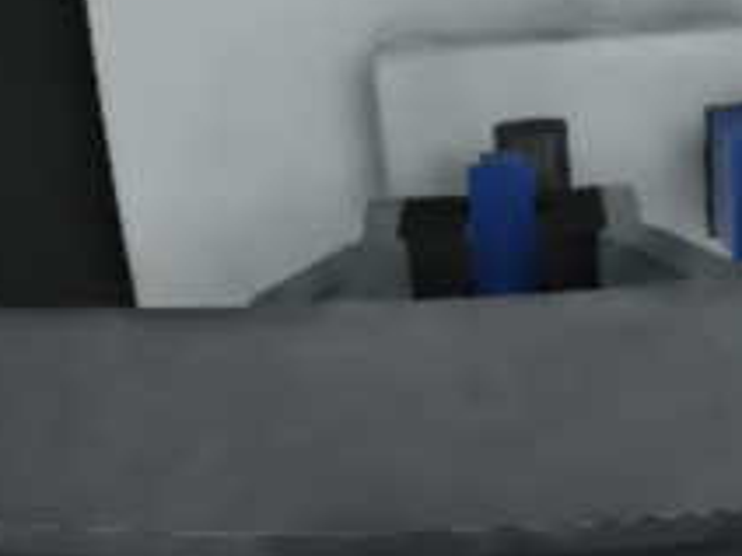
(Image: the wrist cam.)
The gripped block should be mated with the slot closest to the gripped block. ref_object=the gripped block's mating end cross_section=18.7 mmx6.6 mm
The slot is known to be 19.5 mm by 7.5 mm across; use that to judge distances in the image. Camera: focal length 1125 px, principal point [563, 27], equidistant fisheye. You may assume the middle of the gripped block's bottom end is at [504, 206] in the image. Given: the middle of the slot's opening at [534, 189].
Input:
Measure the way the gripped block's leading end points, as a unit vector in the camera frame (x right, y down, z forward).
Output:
[-0.06, -0.21, 0.97]
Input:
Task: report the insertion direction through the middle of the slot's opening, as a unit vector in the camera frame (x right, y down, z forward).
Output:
[-0.07, -0.21, 0.97]
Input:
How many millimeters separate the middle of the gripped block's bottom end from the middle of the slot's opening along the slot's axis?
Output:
10.4 mm
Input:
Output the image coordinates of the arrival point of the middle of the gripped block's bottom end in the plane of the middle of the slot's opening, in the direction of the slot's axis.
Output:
[502, 184]
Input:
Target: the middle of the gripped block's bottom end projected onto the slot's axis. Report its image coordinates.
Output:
[537, 212]
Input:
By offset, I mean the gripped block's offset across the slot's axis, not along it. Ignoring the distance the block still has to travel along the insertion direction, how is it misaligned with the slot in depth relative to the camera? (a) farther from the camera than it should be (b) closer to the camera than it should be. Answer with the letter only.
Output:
b
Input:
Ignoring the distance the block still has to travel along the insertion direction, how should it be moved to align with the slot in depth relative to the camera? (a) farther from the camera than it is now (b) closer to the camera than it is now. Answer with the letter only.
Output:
a
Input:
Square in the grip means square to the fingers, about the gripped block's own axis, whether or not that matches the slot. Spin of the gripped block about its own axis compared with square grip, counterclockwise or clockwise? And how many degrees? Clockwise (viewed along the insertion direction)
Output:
0 deg
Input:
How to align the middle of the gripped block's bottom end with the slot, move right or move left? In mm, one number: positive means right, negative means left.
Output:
5.2
